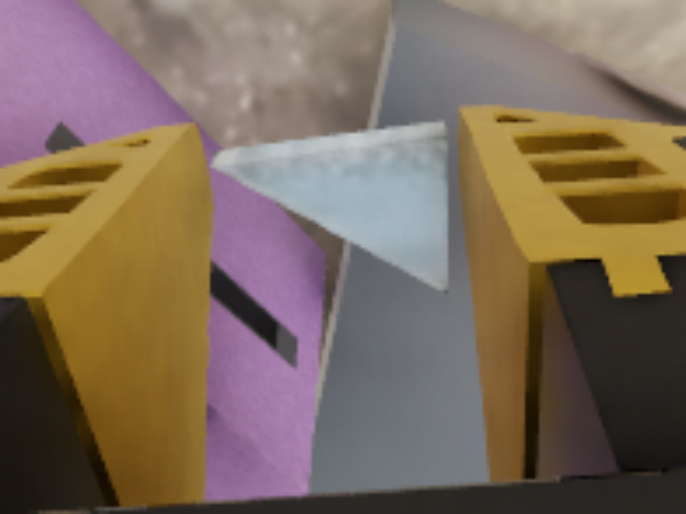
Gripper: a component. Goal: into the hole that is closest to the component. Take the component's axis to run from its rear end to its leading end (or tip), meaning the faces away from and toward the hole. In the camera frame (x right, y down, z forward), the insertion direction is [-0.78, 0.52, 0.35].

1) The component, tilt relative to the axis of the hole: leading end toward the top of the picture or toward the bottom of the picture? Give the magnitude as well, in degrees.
Down, 9.5°
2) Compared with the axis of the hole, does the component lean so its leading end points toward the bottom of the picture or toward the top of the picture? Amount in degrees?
Down, 9.5°
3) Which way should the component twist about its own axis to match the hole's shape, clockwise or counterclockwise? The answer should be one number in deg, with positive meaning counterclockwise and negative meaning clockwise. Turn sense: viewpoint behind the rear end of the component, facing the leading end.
-6.8
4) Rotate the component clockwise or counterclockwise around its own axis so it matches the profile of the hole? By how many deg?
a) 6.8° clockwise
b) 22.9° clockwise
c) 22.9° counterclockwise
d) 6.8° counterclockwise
a
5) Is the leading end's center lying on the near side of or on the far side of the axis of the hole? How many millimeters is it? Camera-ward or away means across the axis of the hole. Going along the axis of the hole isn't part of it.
Far side, 0.6 mm
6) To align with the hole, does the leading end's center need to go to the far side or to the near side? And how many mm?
Near side, 0.6 mm
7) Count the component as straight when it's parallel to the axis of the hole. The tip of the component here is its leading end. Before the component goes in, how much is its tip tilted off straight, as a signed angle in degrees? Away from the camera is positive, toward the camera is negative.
+10.1°
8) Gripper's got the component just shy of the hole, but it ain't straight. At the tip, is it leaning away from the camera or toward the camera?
Away
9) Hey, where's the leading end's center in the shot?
(336, 226)
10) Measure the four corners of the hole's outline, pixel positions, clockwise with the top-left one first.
(83, 145), (279, 324), (276, 350), (71, 167)
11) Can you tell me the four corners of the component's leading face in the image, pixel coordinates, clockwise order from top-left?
(214, 151), (444, 277), (447, 295), (211, 168)
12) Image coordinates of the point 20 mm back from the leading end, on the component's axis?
(425, 145)
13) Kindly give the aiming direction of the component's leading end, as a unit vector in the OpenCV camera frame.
[-0.61, 0.63, 0.48]
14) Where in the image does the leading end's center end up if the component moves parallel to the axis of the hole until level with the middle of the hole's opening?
(214, 300)
